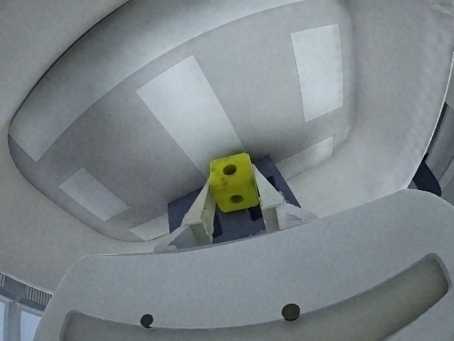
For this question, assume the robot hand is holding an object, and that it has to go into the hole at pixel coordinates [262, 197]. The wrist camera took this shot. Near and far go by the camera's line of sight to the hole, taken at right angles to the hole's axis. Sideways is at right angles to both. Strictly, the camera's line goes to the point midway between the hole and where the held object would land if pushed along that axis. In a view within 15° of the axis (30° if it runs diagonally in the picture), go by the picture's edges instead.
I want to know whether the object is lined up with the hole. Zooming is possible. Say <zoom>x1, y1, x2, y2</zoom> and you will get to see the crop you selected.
<zoom>150, 120, 300, 270</zoom>
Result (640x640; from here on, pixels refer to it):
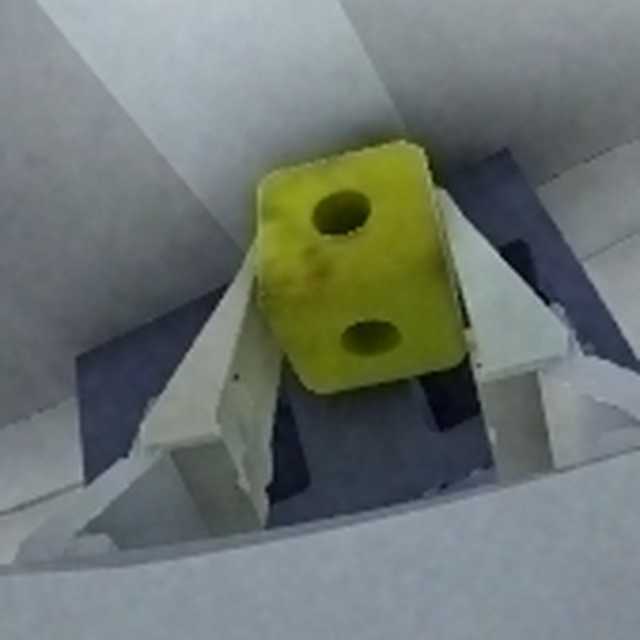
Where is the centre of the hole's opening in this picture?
[480, 331]
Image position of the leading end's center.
[381, 318]
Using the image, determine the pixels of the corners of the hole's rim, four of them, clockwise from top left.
[379, 305], [523, 235], [594, 359], [430, 437]
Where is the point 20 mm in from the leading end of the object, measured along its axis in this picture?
[359, 261]
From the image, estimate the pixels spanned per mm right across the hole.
4.8
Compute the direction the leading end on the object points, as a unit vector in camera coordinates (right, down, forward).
[0.26, 0.66, 0.70]
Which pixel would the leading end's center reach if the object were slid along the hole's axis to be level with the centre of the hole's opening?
[385, 324]
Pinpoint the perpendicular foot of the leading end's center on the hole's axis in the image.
[477, 324]
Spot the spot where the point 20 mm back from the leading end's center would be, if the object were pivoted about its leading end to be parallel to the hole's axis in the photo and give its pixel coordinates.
[348, 267]
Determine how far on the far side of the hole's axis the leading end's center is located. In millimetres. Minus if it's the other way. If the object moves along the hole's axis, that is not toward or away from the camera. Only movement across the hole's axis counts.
+13.6
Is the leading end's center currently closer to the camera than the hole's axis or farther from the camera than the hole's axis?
Farther
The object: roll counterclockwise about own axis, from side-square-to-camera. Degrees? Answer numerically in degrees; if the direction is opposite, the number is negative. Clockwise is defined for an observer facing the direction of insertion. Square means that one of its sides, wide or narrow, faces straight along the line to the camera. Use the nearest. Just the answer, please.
-11
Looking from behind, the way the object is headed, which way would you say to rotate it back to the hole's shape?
Counterclockwise.
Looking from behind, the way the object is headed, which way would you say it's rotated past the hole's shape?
Clockwise.
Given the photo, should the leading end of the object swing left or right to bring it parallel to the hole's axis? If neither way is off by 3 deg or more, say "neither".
Right
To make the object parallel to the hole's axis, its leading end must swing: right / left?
Right
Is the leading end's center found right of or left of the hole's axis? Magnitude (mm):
17.2 mm left
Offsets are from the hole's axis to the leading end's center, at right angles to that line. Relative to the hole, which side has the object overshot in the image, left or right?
Left
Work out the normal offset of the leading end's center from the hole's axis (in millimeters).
21.9
